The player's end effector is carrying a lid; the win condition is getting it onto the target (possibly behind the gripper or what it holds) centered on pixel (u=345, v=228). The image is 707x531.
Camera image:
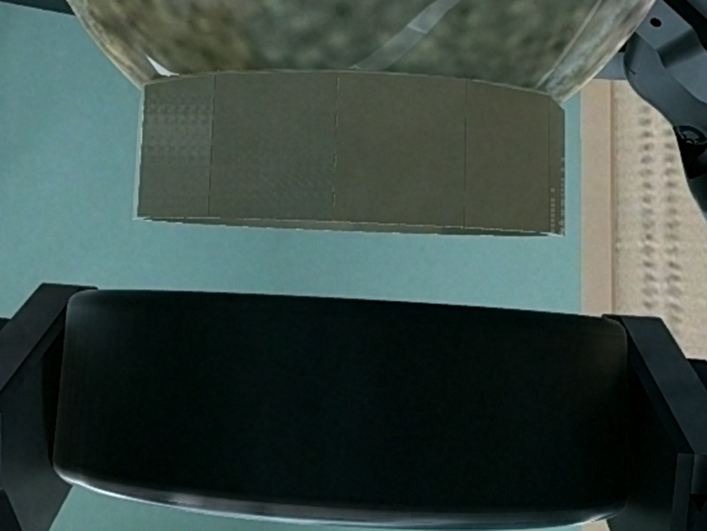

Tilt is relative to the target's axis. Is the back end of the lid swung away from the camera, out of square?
No
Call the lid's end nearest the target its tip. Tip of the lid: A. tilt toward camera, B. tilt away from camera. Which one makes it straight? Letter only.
A
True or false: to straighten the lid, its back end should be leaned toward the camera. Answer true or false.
false
